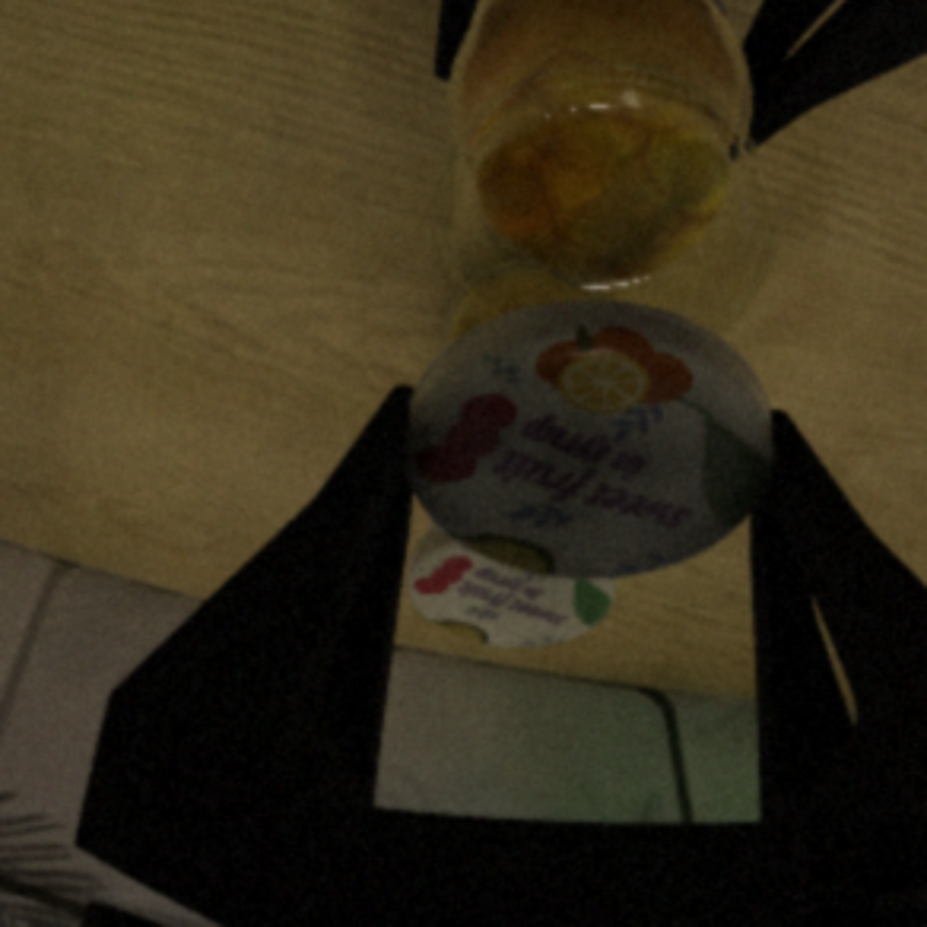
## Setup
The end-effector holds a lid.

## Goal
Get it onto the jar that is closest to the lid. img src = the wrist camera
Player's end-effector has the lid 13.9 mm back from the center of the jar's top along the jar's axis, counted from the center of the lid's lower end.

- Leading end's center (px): (588, 440)
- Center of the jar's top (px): (604, 255)
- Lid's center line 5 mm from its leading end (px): (589, 463)
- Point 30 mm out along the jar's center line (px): (609, 388)
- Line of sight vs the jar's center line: 35 deg
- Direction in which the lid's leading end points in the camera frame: [-0.01, -0.64, 0.77]
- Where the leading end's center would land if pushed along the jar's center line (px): (588, 382)
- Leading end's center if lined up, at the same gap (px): (606, 311)
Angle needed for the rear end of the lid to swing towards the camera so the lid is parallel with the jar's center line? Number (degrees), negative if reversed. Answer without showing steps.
1
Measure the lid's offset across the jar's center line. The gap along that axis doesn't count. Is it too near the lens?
No
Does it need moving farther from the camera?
No.
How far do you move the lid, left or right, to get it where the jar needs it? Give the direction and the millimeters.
3.1 mm right
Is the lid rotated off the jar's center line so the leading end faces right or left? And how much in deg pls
0 deg
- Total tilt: 1 deg
